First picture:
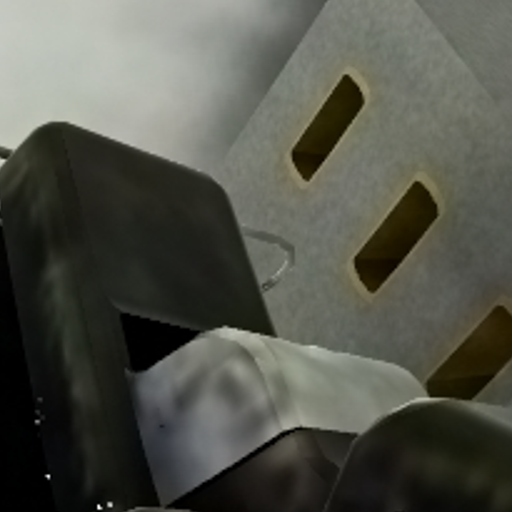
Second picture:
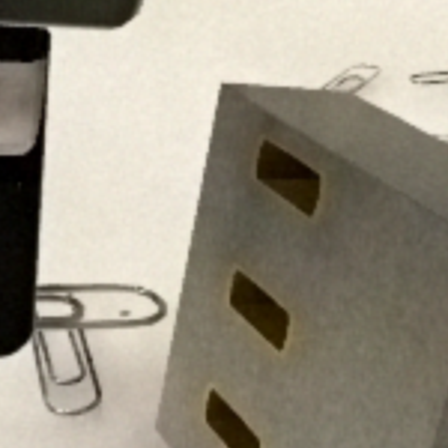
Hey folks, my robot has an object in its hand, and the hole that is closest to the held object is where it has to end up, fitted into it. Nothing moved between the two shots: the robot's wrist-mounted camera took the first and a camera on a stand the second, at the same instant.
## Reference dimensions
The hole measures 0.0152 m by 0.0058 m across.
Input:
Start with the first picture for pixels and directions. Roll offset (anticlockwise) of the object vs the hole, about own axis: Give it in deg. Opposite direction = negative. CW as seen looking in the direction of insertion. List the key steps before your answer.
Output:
Across its leading end, its midline runs from [264, 295] to [304, 258]
Matched to the hole, that would run from [264, 295] to [303, 258]
So it's rolled about 1° clockwise
Answer: -1
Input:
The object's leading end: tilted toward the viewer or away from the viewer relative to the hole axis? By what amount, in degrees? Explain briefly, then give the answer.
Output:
Leading end at [284, 277]
10 mm back along its center line: [215, 258]
If it were straight, that would be at [207, 275]
The difference has a component of 5.5 px toward the viewer
At about 5.69 px/mm, that's 5.5 / 5.69 = 1.0 mm
Its tail end leans asin(1.0 / 10) = 6° that way, so its leading end points away from the viewer
Answer: 6° away
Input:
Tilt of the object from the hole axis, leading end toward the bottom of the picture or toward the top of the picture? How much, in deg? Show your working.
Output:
Leading end at [284, 277]
10 mm back along its center line: [215, 258]
If it were straight, that would be at [207, 275]
The difference has a component of 17.0 px toward the top of the picture
At about 9.62 px/mm, that's 17.0 / 9.62 = 1.8 mm
Its tail end leans asin(1.8 / 10) = 10° that way, so its leading end points toward the bottom of the picture
Answer: 10° down
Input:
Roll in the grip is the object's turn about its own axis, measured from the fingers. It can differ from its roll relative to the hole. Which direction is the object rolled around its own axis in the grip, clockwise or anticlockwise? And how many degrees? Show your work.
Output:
Across its leading end, its midline runs from [264, 295] to [304, 258]
Square in the fingers, that would run from [264, 294] to [304, 259]
So it's rolled about 2° anticlockwise
Answer: 2° anticlockwise
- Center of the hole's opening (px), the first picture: [394, 238]
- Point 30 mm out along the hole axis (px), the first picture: [179, 229]
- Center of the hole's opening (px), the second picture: [258, 308]
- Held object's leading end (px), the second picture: [166, 304]
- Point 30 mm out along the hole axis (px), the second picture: [45, 320]
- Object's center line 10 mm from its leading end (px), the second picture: [85, 306]
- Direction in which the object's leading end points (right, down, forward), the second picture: [0.94, 0.00, 0.35]
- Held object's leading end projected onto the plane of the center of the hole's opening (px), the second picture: [275, 298]
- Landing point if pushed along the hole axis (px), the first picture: [391, 277]
